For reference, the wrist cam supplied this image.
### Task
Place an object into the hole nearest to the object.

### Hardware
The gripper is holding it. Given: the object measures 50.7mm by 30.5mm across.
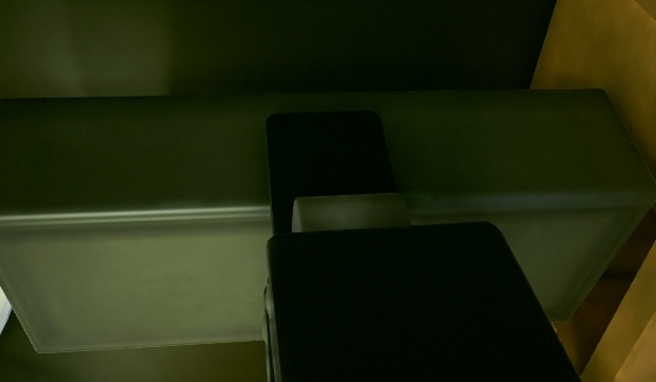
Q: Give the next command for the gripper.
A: Twist the object 9.2° anticlockwise, as seen from its back end. Shift the object 1.0 cm toward the bottom of the picture and 0.5 cm away from the viewer. Then push it straight in.

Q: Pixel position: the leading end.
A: (587, 211)

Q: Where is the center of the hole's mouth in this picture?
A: (586, 256)

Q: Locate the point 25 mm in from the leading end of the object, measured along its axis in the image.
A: (482, 216)

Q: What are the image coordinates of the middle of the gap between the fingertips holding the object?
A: (311, 201)

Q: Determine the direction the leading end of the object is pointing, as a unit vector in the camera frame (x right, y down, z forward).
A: [0.99, -0.03, 0.12]

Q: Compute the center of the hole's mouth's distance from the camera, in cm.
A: 17.3 cm

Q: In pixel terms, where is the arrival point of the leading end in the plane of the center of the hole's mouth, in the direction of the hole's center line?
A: (594, 211)

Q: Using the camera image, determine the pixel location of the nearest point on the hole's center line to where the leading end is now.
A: (579, 256)
